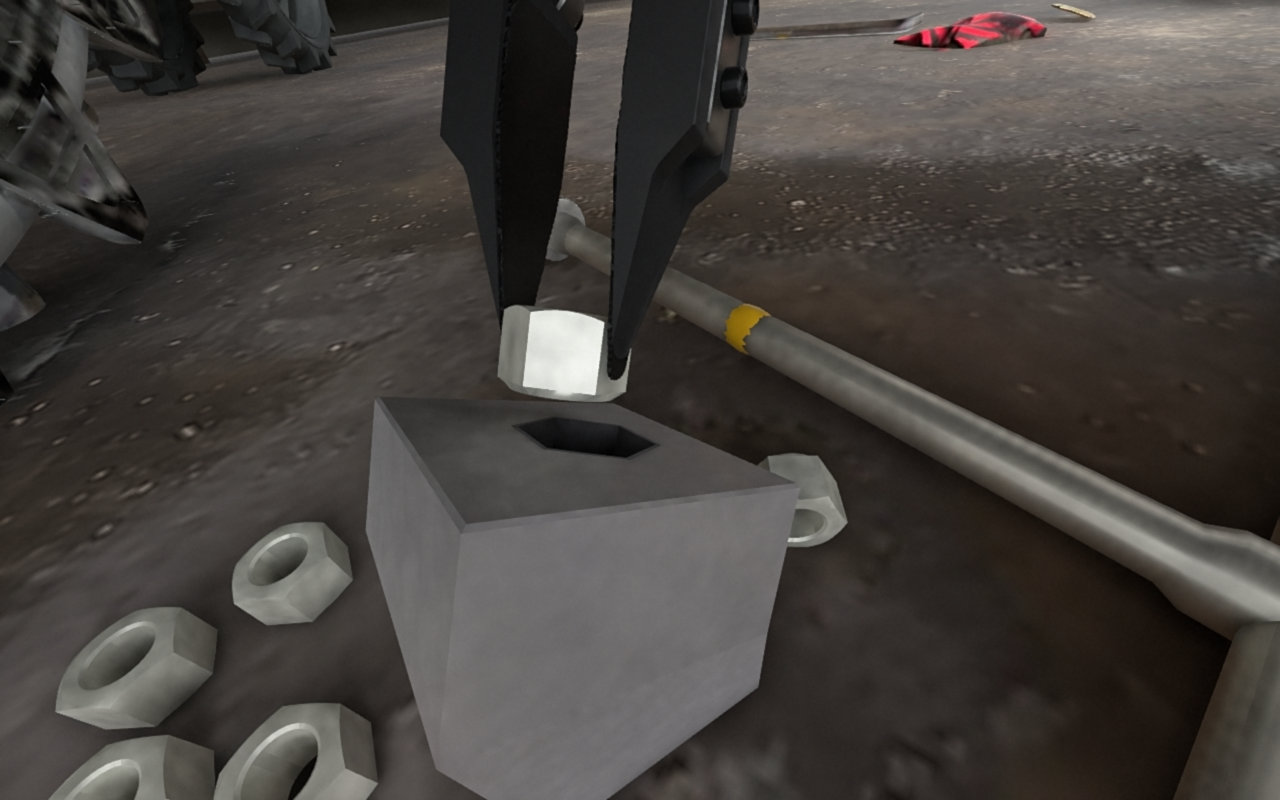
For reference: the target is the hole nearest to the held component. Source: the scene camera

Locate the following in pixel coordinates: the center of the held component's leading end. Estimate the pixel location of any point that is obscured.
[561, 392]
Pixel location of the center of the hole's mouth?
[587, 435]
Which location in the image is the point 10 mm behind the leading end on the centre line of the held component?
[568, 336]
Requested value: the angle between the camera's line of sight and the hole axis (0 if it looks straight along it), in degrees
75
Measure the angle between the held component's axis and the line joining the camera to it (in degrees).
83
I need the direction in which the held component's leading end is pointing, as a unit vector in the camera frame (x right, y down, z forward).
[-0.13, 0.98, 0.12]
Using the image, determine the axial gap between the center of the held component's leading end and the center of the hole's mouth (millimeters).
6
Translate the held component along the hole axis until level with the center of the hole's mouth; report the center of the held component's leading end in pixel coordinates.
[557, 422]
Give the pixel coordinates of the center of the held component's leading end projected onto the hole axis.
[592, 403]
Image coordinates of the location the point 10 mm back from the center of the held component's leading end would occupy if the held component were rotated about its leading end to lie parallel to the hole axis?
[569, 336]
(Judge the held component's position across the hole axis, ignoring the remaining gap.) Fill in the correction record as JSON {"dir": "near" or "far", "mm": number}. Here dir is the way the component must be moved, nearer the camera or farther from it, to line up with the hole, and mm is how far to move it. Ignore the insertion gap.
{"dir": "near", "mm": 6}
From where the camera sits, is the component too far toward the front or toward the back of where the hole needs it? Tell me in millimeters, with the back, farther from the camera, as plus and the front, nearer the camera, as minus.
+6 mm
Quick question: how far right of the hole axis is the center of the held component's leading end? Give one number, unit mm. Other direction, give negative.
-5
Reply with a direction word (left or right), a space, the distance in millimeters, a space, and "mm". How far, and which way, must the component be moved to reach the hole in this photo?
right 5 mm
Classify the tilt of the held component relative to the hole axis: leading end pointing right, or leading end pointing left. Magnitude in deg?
1 degree right
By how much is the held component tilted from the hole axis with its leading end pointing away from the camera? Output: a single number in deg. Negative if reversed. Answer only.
-3
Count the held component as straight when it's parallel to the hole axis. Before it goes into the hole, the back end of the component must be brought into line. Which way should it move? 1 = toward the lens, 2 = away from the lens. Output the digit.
1
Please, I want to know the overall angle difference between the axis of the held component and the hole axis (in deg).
3
